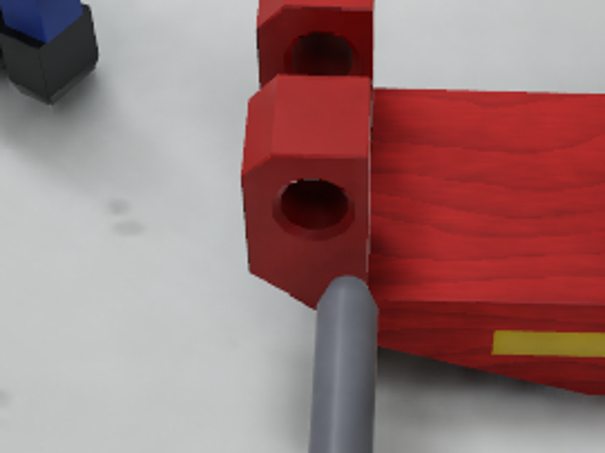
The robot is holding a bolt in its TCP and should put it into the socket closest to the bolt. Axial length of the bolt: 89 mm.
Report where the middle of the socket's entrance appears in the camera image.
[322, 61]
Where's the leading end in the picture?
[348, 286]
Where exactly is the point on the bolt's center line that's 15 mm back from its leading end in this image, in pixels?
[344, 379]
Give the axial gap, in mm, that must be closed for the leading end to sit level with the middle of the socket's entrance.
34.7 mm
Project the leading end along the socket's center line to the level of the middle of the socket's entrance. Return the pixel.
[354, 105]
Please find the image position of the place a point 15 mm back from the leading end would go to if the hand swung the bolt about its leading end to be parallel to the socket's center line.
[345, 377]
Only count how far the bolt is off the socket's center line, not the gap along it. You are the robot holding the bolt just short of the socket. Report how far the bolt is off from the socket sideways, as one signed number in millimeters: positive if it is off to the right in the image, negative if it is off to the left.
+4.9 mm
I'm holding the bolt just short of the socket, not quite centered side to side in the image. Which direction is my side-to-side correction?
Leftward.
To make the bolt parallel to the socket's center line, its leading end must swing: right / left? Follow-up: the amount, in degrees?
0°
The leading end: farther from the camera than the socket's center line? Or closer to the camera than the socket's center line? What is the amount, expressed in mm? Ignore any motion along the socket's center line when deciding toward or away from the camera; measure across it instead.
7.4 mm farther
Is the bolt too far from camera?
Yes
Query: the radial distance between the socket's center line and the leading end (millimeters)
8.8
